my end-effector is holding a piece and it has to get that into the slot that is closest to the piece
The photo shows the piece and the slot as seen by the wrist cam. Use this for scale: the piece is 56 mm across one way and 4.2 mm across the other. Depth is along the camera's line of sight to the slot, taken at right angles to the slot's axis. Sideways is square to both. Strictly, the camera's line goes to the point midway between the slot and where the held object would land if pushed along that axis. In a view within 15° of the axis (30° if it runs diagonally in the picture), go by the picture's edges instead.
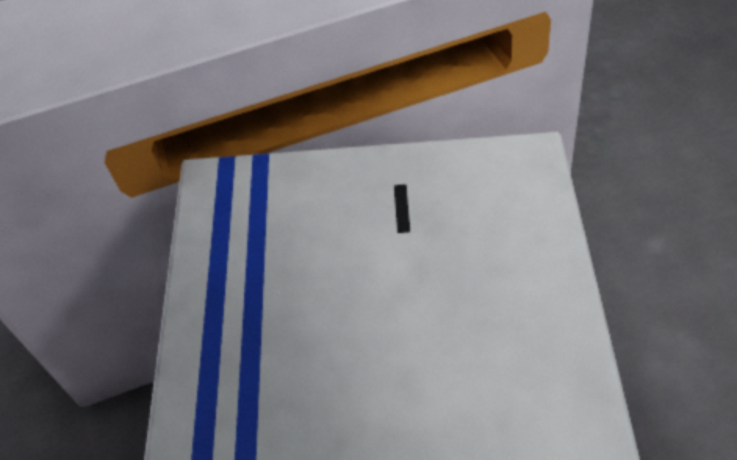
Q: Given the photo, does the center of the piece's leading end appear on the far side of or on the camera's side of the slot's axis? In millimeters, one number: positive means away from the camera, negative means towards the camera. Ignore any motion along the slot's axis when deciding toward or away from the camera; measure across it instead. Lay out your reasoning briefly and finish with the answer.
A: Leading end at (370, 151), slot at (341, 103)
Gap along the axis ≈ 12.3 mm
Pushed straight in, it lands at (344, 102)
Its miss has a component of 1.0 px away from the camera
Scale that way ≈ 4.75 px/mm
Offset = 1.0 / 4.75 = 0.2 mm
So: +0.2

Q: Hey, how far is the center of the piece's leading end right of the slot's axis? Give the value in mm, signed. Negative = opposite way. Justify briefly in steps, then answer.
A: Leading end at (370, 151), slot at (341, 103)
Gap along the axis ≈ 12.3 mm
Pushed straight in, it lands at (344, 102)
Its miss has a component of 3.3 px right
Scale that way ≈ 6.25 px/mm
Offset = 3.3 / 6.25 = 0.5 mm
So: +0.5

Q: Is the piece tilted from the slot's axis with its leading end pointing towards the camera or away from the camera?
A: Towards

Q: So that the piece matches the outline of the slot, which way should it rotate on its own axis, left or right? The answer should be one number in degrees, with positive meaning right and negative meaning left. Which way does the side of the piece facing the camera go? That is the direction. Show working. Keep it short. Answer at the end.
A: Across its leading end, its midline runs from (189, 164) to (553, 137)
Matched to the slot, that would run from (190, 167) to (553, 134)
So it's rolled about 1° right
So: -1

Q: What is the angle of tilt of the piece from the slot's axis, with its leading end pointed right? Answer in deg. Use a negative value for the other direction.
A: +19

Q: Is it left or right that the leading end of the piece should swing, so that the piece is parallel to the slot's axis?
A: Left

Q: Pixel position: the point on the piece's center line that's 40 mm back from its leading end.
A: (384, 416)

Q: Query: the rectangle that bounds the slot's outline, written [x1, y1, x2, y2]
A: [147, 26, 512, 181]

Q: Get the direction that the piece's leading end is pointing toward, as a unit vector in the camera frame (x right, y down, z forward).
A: [-0.04, -0.83, 0.55]
